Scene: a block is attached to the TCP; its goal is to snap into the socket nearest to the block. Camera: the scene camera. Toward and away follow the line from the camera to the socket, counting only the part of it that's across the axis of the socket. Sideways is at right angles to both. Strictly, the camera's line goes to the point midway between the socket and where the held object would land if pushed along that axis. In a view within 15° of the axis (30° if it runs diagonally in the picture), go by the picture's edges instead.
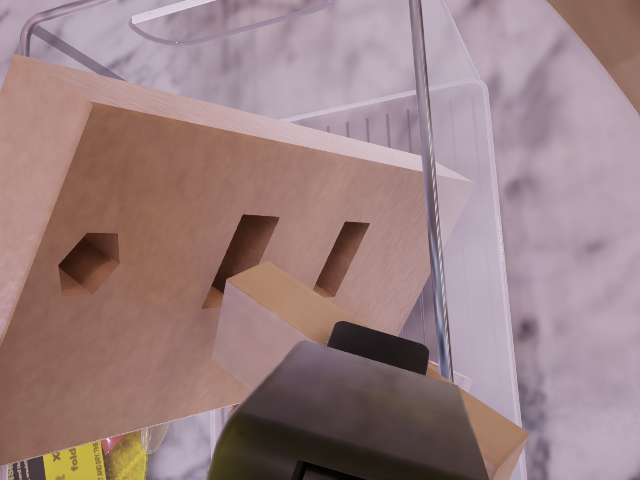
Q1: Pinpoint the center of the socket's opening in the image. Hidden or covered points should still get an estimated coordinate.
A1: (241, 262)

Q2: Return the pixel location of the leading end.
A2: (238, 310)

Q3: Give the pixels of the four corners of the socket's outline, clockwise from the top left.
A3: (242, 214), (280, 216), (239, 305), (200, 309)

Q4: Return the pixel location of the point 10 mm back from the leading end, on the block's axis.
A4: (267, 330)

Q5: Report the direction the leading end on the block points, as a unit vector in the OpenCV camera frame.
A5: [-0.75, -0.47, 0.46]

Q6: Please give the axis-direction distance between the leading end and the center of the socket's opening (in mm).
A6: 12.1

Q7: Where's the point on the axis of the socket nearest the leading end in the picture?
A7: (274, 284)

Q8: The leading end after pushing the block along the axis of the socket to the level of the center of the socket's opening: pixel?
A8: (205, 286)

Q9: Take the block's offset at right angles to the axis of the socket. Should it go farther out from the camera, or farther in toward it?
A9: Farther out from the camera, 7.9 mm.

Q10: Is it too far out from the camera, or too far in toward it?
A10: Too far in toward the camera, 7.9 mm.

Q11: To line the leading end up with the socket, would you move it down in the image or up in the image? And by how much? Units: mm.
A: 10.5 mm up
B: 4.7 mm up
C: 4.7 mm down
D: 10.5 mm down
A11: A

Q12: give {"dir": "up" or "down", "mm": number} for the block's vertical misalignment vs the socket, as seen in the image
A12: {"dir": "down", "mm": 10.5}

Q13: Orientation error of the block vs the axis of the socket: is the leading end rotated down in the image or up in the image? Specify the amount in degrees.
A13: 0°

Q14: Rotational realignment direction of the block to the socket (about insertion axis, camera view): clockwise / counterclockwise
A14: clockwise
